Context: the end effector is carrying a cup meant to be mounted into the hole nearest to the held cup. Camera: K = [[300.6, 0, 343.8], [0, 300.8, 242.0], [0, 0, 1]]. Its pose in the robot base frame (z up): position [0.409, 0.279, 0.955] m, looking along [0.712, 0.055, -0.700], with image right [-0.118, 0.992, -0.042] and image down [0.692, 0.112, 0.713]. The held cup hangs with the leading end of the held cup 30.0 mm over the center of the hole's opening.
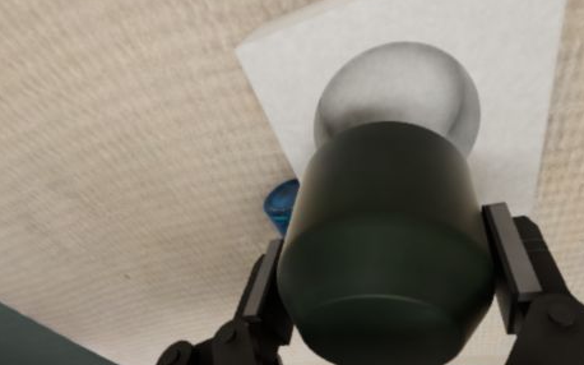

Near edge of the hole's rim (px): [385, 43]
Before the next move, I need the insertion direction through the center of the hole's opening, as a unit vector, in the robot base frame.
[0.00, 0.00, -1.00]
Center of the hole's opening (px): [394, 136]
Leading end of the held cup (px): [383, 205]
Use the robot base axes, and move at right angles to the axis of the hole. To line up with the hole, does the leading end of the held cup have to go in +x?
No
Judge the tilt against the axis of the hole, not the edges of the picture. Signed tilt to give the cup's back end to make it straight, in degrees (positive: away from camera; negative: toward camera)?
+2°
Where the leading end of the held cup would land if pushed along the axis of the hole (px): [380, 169]
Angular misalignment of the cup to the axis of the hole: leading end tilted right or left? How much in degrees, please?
Right, 4°
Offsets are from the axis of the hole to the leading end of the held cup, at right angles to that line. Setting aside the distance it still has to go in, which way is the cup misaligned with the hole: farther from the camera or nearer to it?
Farther
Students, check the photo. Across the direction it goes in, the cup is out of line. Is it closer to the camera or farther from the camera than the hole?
Farther
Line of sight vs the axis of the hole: 27°
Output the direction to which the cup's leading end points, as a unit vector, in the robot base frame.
[0.00, 0.07, -1.00]
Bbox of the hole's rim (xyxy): [313, 41, 480, 201]
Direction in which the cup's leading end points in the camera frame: [0.11, -0.70, 0.70]
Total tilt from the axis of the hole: 4°
